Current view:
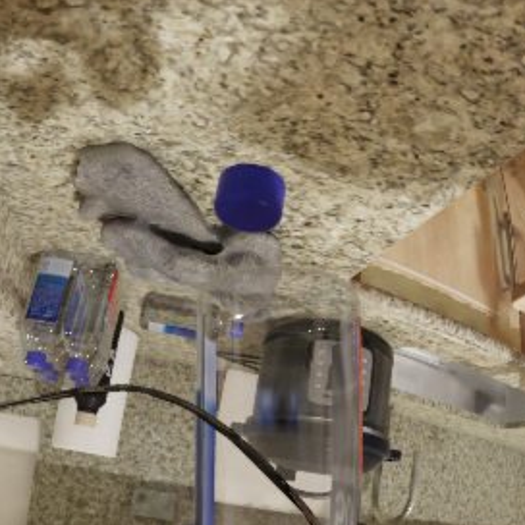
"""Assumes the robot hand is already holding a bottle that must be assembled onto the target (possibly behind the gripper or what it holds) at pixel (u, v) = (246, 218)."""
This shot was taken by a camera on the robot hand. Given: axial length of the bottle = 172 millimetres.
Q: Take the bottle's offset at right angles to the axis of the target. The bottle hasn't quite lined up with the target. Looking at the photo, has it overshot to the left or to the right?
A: It has overshot to the right.
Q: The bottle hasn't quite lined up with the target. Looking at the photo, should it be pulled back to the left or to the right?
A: It should be pulled back to the left.
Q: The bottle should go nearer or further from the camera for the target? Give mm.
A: Further, 3 mm.
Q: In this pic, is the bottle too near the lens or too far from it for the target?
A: Too near
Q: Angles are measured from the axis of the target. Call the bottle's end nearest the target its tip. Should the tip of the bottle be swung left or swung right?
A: It should be swung right.
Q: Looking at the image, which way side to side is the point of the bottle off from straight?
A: Left
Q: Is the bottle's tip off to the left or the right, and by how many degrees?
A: The left, 9°
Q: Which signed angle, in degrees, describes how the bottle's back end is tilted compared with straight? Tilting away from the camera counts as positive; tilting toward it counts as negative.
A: +4°
